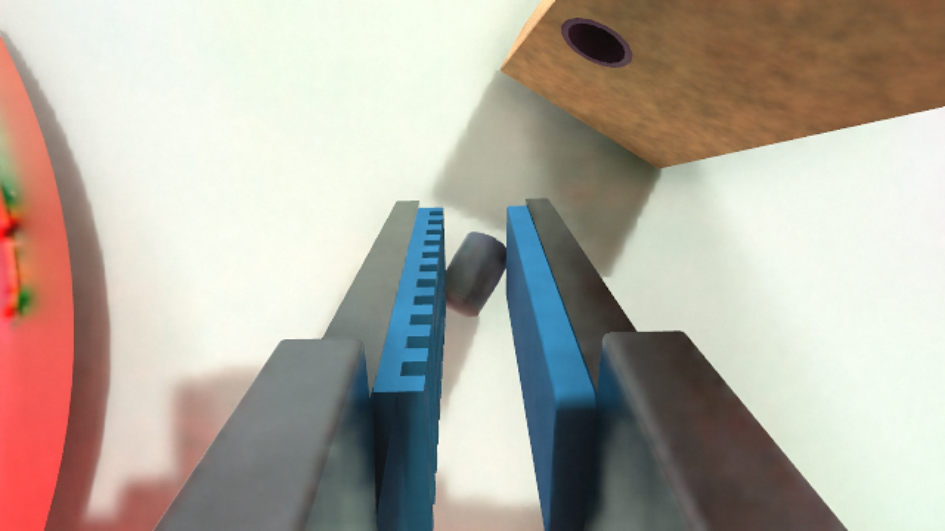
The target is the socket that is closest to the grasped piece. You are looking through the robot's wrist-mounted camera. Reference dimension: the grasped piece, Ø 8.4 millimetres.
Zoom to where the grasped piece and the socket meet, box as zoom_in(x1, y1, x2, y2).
zoom_in(260, 0, 750, 490)
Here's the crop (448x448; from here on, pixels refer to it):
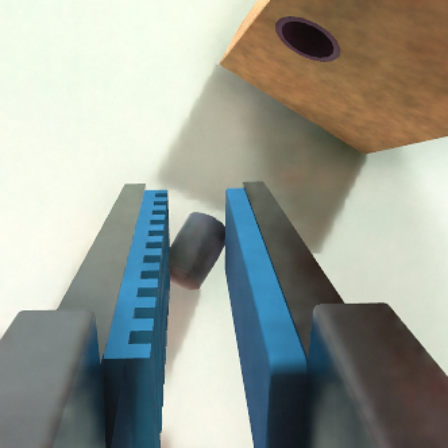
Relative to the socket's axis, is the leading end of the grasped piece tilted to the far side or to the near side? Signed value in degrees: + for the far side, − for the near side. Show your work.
If it were straight, the grasped piece would be seen about 86° from end-on
It's seen about 64° from end-on
Its back end leans 86 - 64 = 22° to the near side, so its leading end points to the far side
Answer: 22
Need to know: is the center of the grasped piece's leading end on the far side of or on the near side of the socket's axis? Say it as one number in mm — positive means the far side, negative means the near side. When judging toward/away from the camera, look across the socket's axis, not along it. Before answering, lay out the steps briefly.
Leading end at (210, 224), socket at (307, 40)
Gap along the axis ≈ 35.4 mm
Pushed straight in, it lands at (299, 55)
Its miss has a component of 16.5 px to the far side
Scale that way ≈ 2.68 px/mm
Offset = 16.5 / 2.68 = 6.2 mm
Answer: 6.2
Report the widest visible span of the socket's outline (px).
57
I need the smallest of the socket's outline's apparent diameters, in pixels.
28
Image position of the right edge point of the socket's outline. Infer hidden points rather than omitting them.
(332, 53)
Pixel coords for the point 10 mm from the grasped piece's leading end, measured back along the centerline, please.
(184, 269)
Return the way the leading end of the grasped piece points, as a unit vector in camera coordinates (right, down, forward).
[0.46, -0.80, 0.39]
